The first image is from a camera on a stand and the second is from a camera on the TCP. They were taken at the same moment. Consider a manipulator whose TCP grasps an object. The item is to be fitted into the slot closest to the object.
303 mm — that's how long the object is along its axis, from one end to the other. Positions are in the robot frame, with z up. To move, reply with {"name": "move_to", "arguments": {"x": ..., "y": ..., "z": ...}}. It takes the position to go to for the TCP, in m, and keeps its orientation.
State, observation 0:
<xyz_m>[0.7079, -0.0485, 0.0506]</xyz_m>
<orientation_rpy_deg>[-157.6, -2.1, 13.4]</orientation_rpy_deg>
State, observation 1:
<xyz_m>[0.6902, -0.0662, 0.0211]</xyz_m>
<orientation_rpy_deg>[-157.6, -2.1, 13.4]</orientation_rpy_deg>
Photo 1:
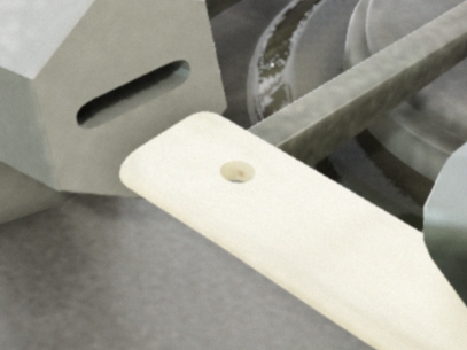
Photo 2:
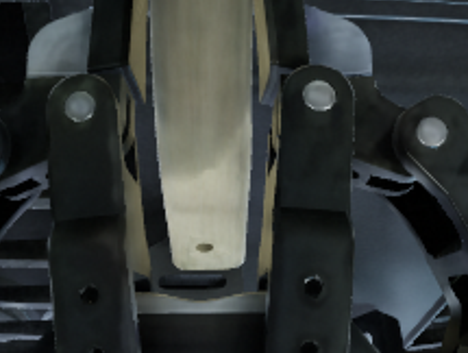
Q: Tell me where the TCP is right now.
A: [0.6902, -0.0662, 0.0211]
